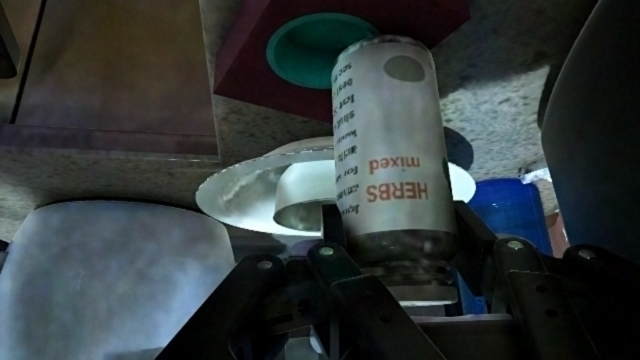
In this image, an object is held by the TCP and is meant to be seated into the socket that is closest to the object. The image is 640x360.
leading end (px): (381, 64)
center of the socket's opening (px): (325, 55)
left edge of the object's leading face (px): (333, 68)
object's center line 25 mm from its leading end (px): (385, 112)
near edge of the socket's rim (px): (319, 19)
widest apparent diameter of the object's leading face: 97 px
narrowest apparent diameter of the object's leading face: 56 px
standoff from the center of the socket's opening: 2.1 mm
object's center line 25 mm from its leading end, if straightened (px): (385, 112)
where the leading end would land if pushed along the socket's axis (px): (380, 60)
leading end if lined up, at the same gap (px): (325, 59)
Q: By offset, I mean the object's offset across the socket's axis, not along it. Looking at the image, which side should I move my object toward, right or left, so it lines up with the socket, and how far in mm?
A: Left, 24.7 mm
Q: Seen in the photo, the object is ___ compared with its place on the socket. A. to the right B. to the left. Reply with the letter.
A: A
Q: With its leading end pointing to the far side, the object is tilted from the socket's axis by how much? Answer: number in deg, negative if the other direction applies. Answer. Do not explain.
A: -1
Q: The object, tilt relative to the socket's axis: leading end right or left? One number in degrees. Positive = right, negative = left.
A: 0
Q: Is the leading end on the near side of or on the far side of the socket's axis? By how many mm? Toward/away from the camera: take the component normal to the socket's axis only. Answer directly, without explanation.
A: 7.1 mm to the far side
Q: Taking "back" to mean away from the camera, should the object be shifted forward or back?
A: forward
